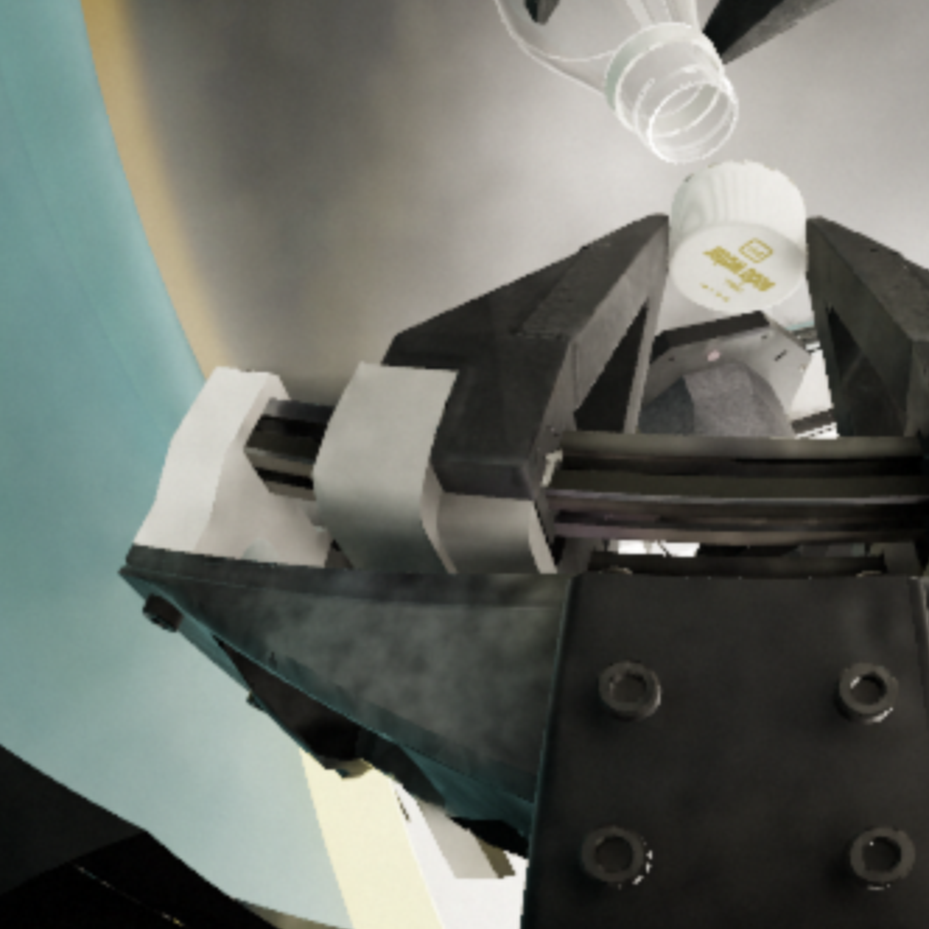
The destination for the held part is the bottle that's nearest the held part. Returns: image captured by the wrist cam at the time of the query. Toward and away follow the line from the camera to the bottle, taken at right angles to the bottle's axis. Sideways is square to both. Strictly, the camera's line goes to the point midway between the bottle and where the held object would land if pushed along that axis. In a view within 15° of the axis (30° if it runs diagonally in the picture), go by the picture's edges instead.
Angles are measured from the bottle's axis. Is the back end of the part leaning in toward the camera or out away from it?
toward
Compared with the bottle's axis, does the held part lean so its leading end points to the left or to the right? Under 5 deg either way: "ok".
Right
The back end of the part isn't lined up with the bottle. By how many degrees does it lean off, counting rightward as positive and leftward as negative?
-23°
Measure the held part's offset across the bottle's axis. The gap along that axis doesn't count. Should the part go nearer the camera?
Yes
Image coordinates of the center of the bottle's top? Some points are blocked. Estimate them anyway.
(694,123)
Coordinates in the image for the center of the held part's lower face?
(737,211)
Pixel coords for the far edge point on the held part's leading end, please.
(761,254)
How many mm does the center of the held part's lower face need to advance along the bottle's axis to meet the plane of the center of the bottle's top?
25 mm
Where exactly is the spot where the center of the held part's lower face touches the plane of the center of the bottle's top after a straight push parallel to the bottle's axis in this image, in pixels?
(695,147)
